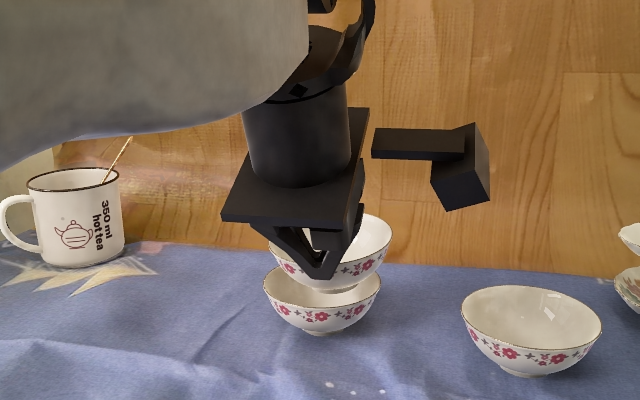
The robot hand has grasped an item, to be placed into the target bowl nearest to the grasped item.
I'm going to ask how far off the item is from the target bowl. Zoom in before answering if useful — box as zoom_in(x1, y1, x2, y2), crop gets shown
zoom_in(180, 140, 440, 400)
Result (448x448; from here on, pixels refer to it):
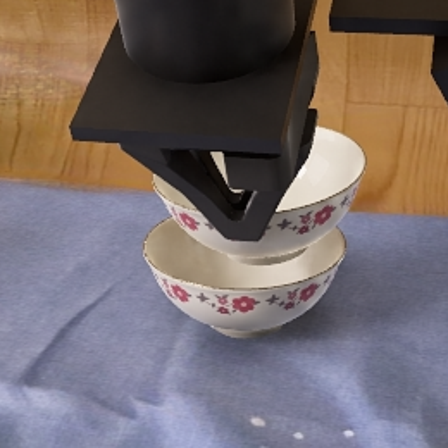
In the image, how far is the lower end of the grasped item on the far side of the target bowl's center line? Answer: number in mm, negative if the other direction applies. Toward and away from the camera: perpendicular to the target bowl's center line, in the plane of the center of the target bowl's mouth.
-11.3
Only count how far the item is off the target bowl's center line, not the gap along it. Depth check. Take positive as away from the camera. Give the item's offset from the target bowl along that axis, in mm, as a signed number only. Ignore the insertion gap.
-11.3
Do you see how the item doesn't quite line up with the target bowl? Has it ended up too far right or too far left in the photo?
It's ended up too far right.
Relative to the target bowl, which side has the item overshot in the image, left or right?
Right
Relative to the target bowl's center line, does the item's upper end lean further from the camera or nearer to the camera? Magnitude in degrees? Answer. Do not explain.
nearer, 4 degrees
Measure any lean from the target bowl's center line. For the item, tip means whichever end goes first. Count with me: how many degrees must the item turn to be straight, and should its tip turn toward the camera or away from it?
4 degrees, toward the camera.
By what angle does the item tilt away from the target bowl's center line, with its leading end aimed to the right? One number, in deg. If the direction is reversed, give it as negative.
+4
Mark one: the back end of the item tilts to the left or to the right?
left
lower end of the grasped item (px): [266, 243]
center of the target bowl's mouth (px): [244, 241]
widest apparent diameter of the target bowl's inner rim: 196 px
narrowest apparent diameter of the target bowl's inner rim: 84 px
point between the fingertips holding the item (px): [240, 232]
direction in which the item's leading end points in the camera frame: [0.09, 0.93, 0.36]
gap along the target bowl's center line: 4.6 mm
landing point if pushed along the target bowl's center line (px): [266, 252]
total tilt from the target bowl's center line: 6 degrees
